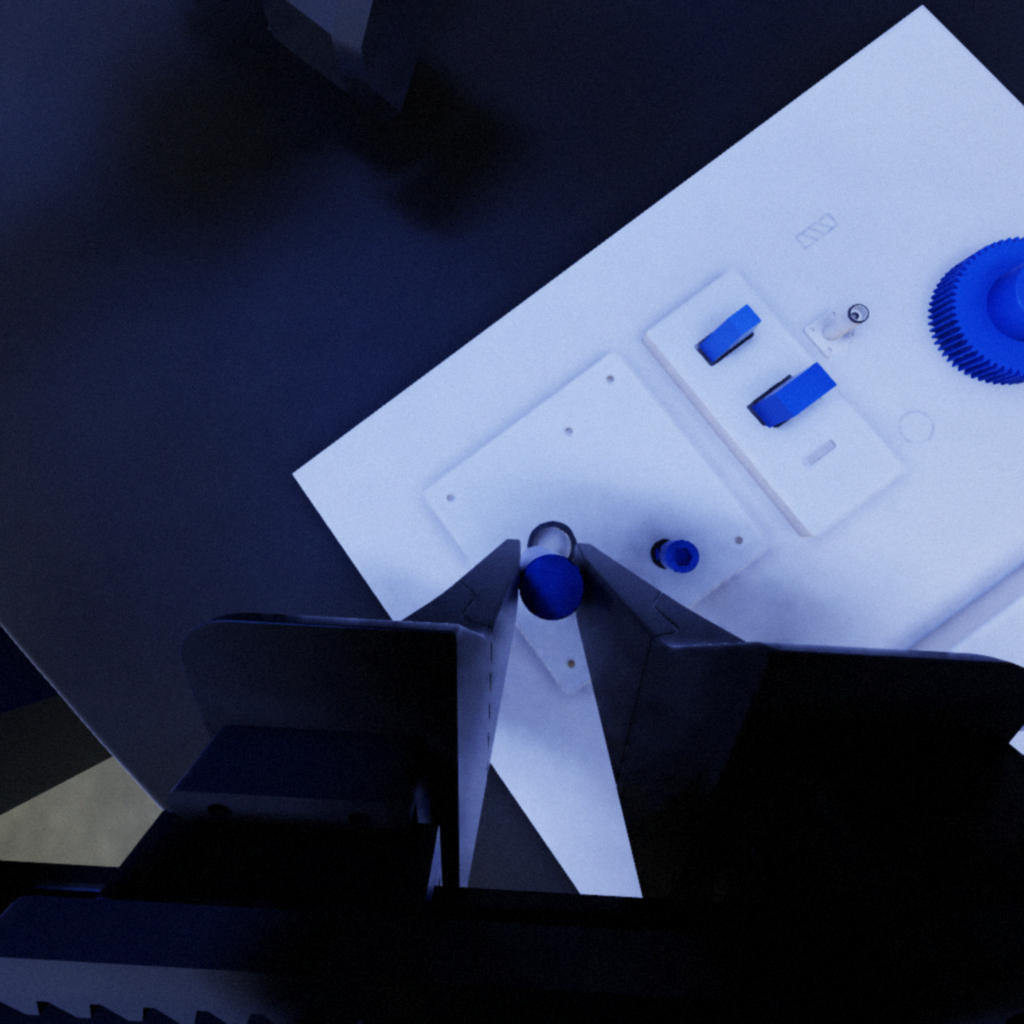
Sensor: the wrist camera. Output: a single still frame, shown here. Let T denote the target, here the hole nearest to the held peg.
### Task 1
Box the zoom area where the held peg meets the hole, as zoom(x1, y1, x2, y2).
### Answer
zoom(470, 510, 590, 630)
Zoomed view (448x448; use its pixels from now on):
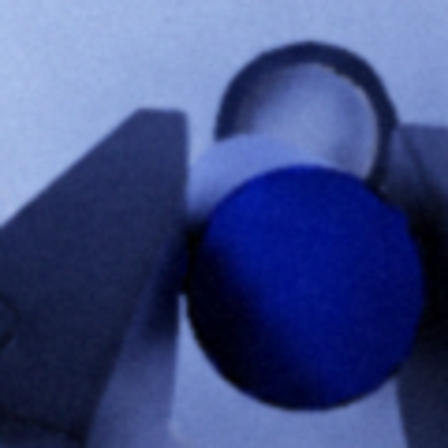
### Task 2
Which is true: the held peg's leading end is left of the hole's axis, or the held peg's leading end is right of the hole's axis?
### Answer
left
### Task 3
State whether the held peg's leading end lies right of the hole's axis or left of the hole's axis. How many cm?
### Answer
0.66 cm left
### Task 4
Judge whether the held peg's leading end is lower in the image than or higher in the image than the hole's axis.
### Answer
lower
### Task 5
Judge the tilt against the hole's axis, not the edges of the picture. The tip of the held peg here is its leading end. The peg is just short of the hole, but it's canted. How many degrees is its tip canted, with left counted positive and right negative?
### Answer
+3°
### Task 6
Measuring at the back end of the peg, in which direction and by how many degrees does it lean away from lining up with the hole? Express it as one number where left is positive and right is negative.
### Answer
-3°
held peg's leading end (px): [254, 213]
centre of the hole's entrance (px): [306, 135]
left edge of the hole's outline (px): [233, 135]
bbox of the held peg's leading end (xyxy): [174, 133, 334, 294]
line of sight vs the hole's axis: 3°
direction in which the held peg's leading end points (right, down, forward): [0.00, 0.05, 1.00]
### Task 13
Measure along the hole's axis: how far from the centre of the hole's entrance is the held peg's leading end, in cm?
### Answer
Hard to tell when looking along the axis: probably 1.10 to 2.90 cm. A look from the side would help.
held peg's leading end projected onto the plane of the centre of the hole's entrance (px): [251, 196]
